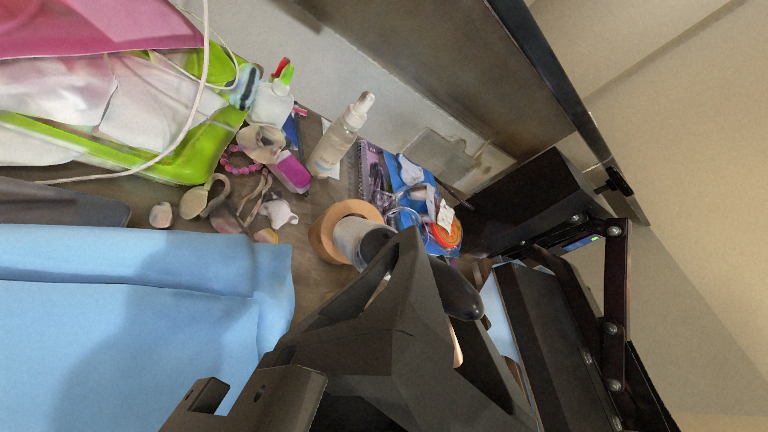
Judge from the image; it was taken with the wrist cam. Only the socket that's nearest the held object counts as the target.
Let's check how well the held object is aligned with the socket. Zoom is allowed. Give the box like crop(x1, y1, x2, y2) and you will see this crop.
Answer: crop(290, 190, 390, 290)
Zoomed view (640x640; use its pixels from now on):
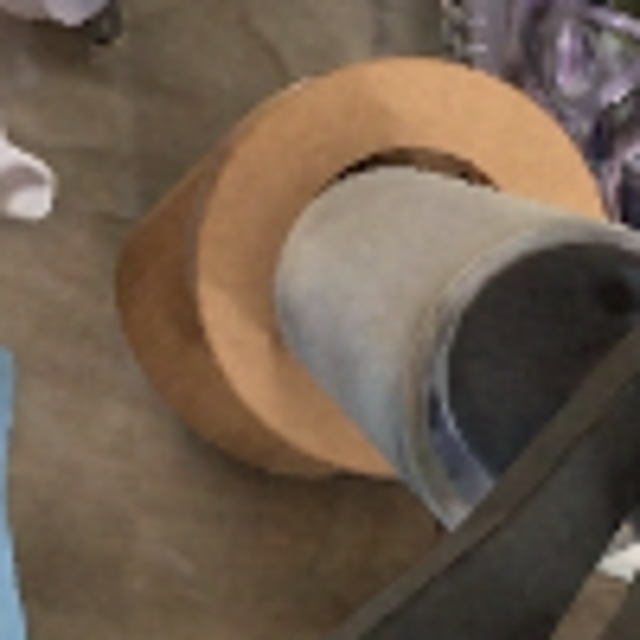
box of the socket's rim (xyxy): [292, 147, 526, 385]

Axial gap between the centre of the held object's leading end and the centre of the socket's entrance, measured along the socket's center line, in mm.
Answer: Can't tell exactly when looking along the axis: probably 0 to 15 mm. A look from the side would settle it.

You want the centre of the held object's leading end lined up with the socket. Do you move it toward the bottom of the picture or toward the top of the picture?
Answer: up

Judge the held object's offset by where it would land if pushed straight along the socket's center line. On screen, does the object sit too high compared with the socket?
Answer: No

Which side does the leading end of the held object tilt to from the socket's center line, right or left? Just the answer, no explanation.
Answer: left
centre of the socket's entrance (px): [412, 267]

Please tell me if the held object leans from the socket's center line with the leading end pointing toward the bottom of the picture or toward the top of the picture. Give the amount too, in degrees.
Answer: 3.9° up

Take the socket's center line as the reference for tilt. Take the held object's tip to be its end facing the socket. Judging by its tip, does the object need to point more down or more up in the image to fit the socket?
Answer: down
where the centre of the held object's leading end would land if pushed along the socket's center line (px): [389, 283]
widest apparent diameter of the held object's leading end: 239 px
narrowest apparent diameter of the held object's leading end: 224 px
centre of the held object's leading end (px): [391, 284]
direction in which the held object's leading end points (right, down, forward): [-0.35, -0.09, 0.93]
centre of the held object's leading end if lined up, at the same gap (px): [414, 268]
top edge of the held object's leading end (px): [393, 166]
